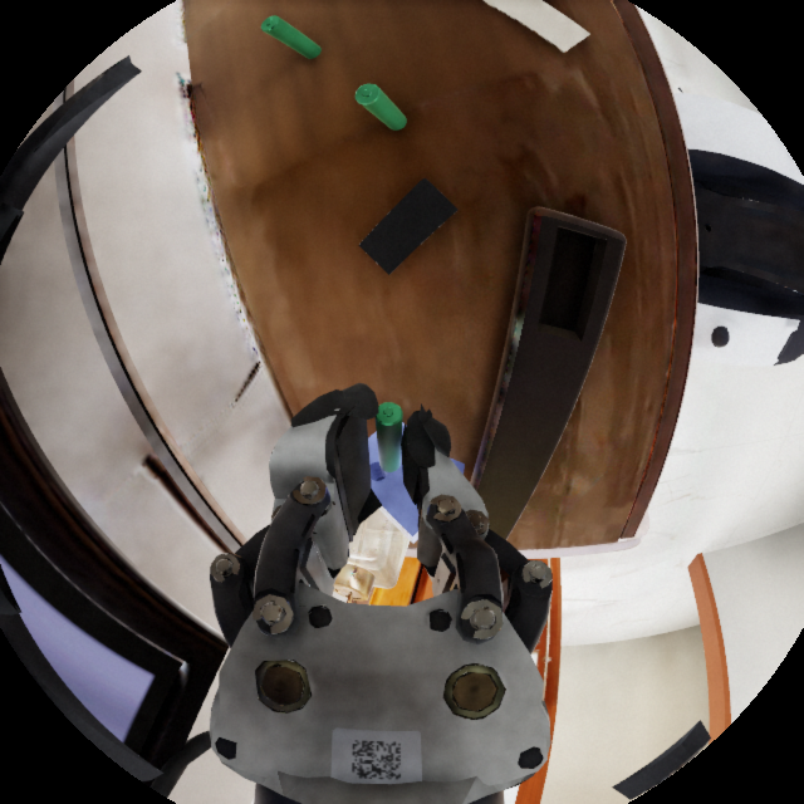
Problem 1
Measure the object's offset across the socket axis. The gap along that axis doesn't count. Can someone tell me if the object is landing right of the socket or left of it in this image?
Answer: It's landing right of it.

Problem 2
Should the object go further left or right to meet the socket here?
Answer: left

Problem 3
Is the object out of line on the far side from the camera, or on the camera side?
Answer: On the camera side, 4.4 mm.

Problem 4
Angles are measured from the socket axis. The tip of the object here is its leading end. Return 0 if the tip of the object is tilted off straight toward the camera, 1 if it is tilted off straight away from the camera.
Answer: 0

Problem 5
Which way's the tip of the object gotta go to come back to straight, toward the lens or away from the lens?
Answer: Away

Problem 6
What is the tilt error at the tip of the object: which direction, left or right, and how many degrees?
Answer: Left, 5°

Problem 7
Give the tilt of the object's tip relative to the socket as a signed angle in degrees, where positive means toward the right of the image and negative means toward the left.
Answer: -5°
